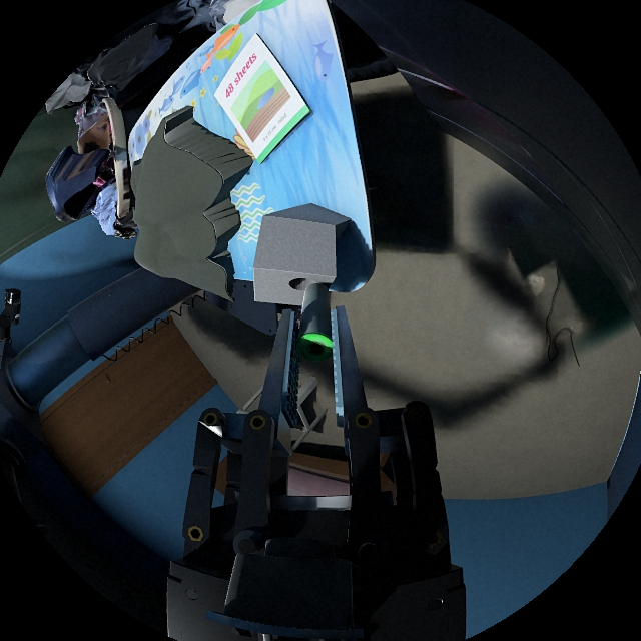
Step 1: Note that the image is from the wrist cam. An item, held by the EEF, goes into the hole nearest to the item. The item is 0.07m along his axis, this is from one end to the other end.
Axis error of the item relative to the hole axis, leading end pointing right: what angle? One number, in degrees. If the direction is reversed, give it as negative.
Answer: +2
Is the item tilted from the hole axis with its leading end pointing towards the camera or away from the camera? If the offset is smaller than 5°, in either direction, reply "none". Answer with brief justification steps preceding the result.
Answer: If it were straight, the item would be seen about 64° from end-on
It's seen about 26° from end-on
Its back end leans 64 - 26 = 38° towards the camera, so its leading end points away from the camera
=> away
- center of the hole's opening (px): [303, 284]
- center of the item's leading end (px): [317, 293]
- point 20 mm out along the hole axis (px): [302, 308]
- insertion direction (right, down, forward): [0.01, -0.94, 0.33]
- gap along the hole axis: 6.6 mm
